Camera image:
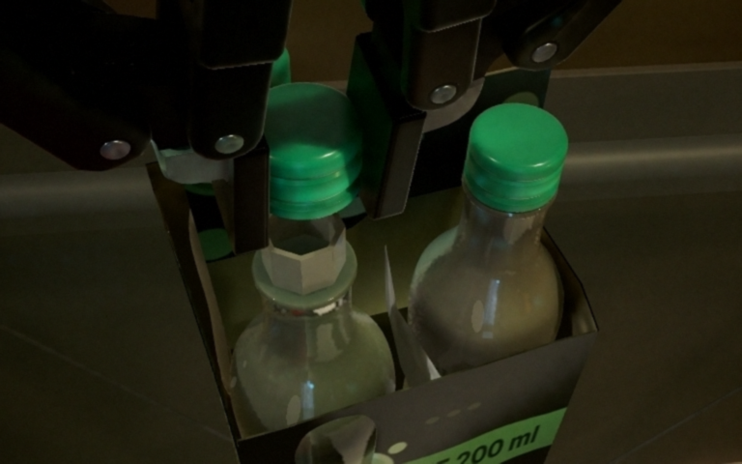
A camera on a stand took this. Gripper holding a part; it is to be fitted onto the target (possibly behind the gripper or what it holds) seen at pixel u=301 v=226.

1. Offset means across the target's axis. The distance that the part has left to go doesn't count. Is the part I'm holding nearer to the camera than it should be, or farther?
It's nearer than it should be.
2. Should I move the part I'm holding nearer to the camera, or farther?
I should move it farther.
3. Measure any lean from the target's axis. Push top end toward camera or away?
toward
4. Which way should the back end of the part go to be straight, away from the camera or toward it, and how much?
Toward the camera, 2 degrees.
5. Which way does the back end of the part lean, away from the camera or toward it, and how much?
Away from the camera, 2 degrees.
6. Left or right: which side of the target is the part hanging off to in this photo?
right
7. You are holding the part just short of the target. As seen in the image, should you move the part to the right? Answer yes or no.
No
